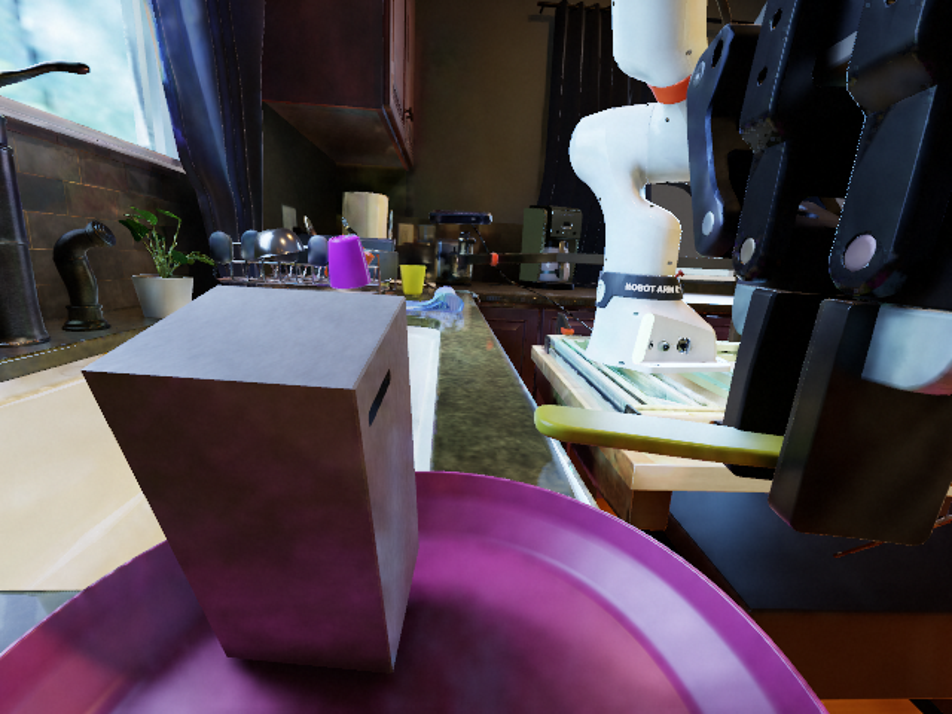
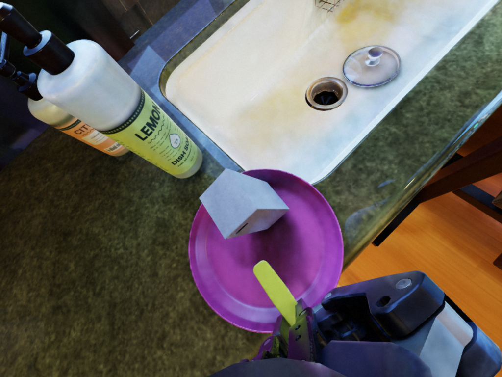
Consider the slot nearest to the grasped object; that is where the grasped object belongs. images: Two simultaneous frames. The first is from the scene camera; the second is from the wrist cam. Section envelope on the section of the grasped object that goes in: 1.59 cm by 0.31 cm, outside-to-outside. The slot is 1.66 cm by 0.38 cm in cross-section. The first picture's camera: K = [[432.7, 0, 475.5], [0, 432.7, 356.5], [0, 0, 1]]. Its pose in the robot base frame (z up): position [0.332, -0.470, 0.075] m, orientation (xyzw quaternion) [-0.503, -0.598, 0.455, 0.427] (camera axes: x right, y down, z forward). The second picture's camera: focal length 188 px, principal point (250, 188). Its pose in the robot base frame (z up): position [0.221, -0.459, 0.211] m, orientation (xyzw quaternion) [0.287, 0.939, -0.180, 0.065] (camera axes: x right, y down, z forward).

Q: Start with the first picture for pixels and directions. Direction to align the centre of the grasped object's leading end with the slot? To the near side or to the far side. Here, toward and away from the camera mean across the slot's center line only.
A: Far side
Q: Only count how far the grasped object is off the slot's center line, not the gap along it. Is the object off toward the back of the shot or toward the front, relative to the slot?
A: Toward the front
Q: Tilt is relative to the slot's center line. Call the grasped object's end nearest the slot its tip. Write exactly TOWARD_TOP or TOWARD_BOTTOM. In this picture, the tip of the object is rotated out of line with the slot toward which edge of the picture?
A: TOWARD_TOP
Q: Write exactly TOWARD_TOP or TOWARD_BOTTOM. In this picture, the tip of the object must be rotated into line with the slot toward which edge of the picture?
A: TOWARD_BOTTOM
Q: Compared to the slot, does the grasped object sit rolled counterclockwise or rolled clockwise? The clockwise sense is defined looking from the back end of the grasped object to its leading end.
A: Clockwise
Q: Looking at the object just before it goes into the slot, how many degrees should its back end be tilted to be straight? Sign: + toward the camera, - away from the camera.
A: +1.7°
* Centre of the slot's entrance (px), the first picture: (380, 395)
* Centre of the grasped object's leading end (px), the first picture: (535, 418)
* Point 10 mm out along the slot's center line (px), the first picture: (429, 399)
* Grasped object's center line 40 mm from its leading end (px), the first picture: (747, 446)
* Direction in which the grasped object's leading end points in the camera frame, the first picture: [-0.99, -0.13, 0.02]
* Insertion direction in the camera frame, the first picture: [-1.00, -0.06, 0.05]
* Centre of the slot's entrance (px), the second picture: (241, 228)
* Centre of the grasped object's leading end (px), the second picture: (257, 263)
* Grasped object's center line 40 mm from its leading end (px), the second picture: (289, 308)
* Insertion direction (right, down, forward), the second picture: [-0.57, -0.73, 0.38]
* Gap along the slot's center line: 31.1 mm
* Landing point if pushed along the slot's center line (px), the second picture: (237, 232)
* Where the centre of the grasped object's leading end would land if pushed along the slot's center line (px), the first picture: (373, 407)
